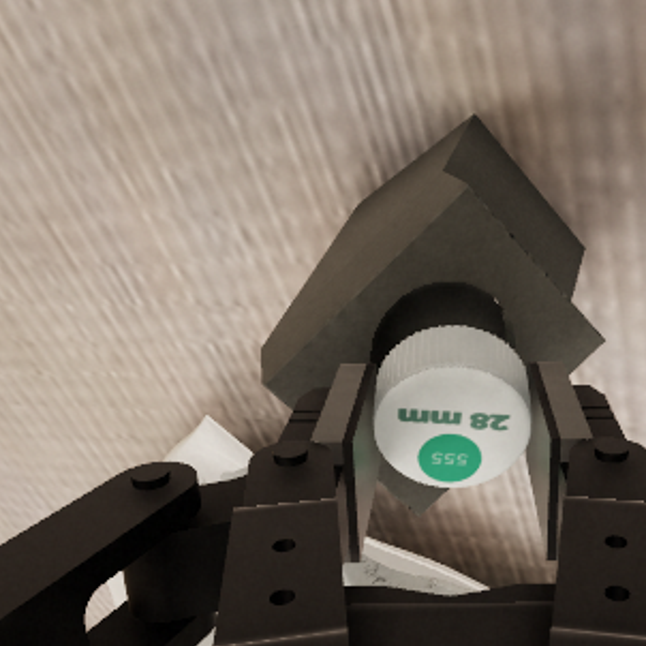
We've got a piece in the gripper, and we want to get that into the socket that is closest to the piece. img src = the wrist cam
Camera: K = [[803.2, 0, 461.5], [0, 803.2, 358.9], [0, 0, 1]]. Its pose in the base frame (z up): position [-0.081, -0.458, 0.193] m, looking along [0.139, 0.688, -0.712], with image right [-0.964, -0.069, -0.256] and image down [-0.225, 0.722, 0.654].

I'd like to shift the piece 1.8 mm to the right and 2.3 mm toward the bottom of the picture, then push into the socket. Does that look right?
Not yet. That move goes the wrong way. Swing the piece's back end 12° to the right and 14° toward the top of the picture, pivoting on its leading end. Move the piece 1.8 mm to the right and 2.3 mm toward the top of the picture. Then push it straight in.
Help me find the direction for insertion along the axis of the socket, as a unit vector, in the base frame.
[0.43, 0.41, -0.81]
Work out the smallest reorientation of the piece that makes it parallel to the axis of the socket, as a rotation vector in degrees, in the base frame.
[15, -12, 2]
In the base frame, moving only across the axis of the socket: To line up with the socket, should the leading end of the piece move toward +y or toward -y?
-y
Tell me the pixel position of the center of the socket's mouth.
(444, 354)
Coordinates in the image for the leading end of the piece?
(452, 389)
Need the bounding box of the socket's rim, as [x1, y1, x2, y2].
[370, 281, 515, 422]
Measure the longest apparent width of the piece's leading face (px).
153
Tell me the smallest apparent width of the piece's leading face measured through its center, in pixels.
123
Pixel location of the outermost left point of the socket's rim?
(370, 359)
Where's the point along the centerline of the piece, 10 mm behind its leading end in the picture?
(452, 420)
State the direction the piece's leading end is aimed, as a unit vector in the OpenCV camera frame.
[-0.02, -0.56, 0.83]
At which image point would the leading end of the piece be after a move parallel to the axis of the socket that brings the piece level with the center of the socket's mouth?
(436, 364)
